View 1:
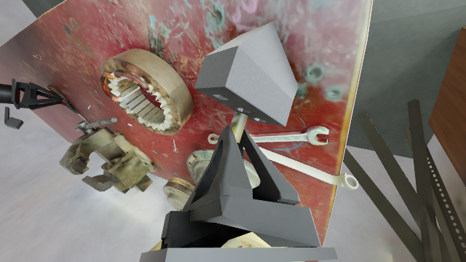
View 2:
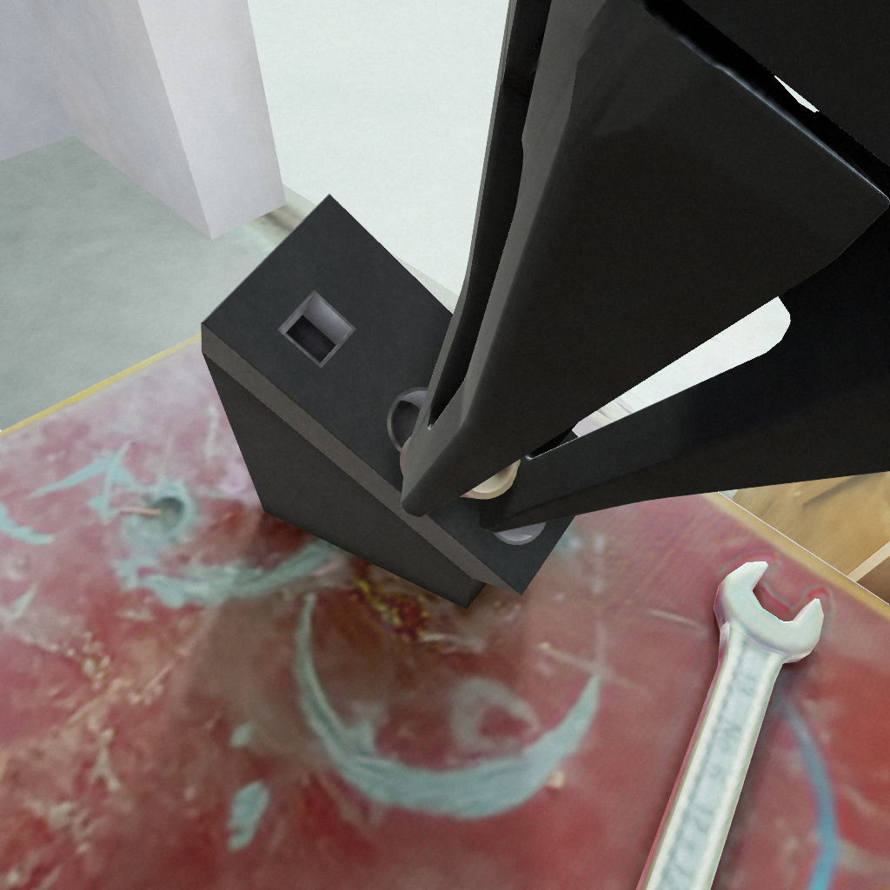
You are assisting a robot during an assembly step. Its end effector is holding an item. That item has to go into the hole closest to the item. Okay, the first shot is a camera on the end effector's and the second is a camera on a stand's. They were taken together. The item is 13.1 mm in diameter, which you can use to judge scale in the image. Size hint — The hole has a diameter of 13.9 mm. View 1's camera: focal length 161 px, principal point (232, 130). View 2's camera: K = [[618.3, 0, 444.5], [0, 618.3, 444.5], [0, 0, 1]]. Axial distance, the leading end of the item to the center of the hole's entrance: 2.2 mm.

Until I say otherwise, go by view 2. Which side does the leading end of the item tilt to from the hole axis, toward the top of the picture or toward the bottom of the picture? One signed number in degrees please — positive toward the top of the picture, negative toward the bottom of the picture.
1
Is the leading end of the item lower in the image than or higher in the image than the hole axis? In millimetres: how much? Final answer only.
Lower, 7.8 mm
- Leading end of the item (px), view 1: (241, 114)
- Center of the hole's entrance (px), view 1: (242, 110)
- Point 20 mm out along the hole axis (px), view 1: (236, 131)
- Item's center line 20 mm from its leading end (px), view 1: (235, 133)
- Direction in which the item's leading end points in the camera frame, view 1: [0.30, -0.95, 0.06]
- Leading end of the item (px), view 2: (429, 460)
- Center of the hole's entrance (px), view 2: (423, 423)
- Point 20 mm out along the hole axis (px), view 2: (459, 414)
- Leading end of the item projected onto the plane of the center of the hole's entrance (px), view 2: (426, 461)
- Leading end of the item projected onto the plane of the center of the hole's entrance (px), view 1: (241, 112)
